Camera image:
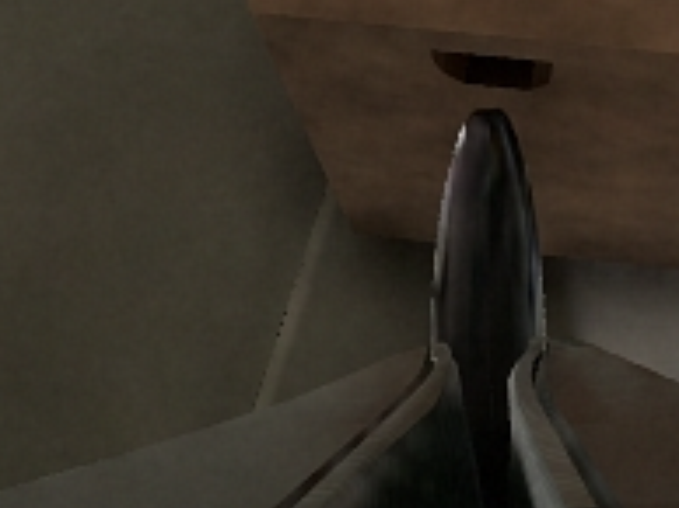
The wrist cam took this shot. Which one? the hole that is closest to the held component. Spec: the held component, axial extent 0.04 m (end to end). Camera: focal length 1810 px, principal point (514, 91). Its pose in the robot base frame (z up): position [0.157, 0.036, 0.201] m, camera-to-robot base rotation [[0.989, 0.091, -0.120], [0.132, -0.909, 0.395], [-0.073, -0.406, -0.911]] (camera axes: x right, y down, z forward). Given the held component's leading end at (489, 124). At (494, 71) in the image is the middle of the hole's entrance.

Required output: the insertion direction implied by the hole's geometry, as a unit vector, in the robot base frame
[0.01, 1.00, 0.00]
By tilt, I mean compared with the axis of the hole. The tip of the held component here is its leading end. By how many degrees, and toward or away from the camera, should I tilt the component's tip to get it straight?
15 degrees, toward the camera.
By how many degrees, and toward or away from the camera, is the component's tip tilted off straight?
15 degrees, away from the camera.
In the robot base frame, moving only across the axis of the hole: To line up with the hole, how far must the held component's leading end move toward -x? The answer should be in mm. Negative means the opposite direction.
-0.2
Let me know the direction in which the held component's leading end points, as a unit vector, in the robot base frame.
[-0.15, 0.96, -0.23]
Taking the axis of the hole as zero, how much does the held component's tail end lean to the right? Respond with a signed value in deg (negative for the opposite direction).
7
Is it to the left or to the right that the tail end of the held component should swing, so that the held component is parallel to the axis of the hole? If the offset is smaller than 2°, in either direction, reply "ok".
left
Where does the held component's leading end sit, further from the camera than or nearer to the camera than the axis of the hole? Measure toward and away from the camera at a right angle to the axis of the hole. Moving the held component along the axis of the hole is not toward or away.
further
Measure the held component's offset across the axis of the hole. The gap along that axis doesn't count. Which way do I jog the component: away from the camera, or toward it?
toward
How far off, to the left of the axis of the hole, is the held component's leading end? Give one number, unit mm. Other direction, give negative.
-0.3
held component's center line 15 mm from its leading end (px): (489, 306)
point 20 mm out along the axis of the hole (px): (450, 345)
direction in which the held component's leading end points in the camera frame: [-0.01, -0.79, 0.61]
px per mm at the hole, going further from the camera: 5.7
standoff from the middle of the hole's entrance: 2.7 mm
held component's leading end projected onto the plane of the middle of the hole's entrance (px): (495, 90)
